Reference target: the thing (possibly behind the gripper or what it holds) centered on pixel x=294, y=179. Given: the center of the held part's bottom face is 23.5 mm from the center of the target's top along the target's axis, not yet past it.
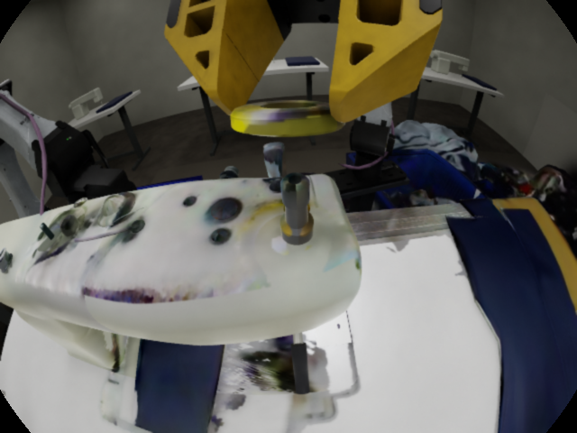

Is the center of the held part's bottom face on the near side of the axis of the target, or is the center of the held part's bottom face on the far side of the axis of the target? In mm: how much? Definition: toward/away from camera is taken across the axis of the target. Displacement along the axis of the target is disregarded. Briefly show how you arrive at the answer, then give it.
Leading end at (289, 121), target at (294, 179)
Gap along the axis ≈ 23.5 mm
Pushed straight on, it lands at (293, 179)
Its miss has a component of 0.1 px to the near side
Scale that way ≈ 1.62 px/mm
Offset = 0.1 / 1.62 = 0.1 mm
Answer: 0.1 mm to the near side
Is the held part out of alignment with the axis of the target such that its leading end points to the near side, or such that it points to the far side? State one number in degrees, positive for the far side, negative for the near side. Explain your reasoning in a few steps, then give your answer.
Leading end at (289, 121)
10 mm back along its center line: (289, 91)
If it were straight, that would be at (287, 92)
The difference has a component of 1.5 px to the far side
At about 0.86 px/mm, that's 1.5 / 0.86 = 1.7 mm
Its top leans asin(1.7 / 10) = 10° that way, so its leading end points to the near side
Answer: -10
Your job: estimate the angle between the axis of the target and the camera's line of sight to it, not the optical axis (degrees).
53
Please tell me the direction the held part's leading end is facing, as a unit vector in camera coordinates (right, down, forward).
[-0.01, 0.81, 0.59]
